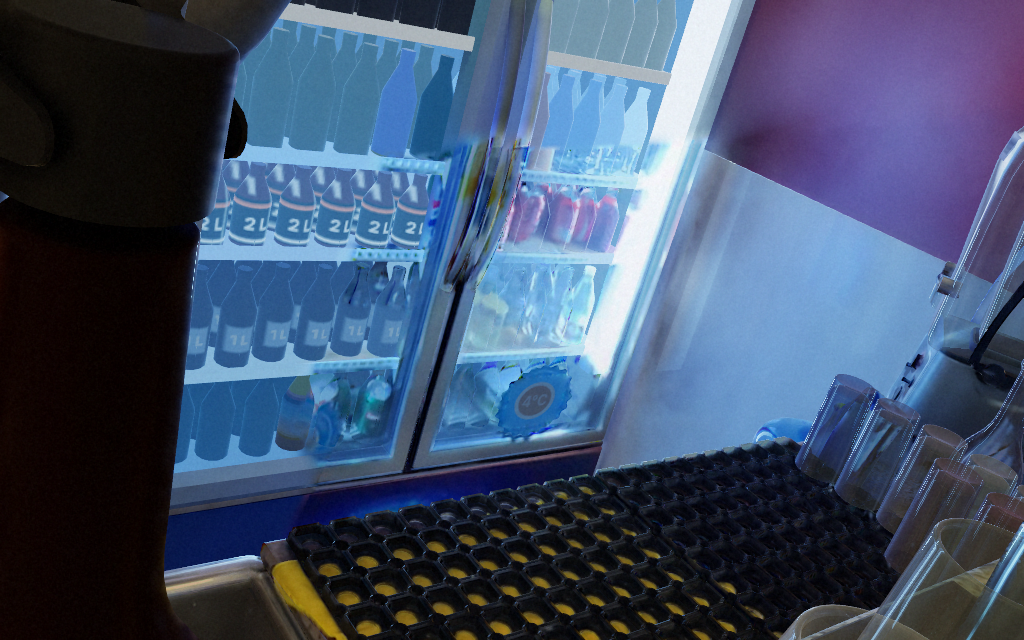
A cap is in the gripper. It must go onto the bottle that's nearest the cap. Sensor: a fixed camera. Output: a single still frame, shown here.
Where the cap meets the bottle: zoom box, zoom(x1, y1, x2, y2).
zoom(0, 0, 340, 340)
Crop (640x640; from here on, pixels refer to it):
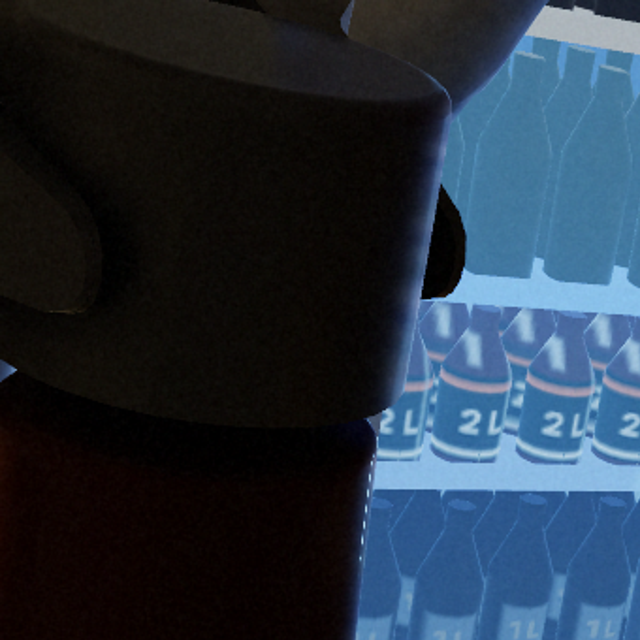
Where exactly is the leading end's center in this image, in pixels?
(199, 349)
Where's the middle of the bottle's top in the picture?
(193, 409)
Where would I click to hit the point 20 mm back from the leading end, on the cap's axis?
(231, 94)
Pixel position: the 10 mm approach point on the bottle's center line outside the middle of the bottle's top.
(205, 288)
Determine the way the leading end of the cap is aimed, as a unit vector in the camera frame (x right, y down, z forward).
[-0.28, 0.89, 0.37]
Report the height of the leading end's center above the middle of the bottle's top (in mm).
4.8 mm
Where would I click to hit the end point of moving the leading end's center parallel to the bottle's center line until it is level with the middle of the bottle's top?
(194, 406)
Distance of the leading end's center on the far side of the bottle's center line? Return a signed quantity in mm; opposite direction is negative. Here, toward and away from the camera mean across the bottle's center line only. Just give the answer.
0.7
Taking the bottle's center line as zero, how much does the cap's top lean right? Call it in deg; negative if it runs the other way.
1
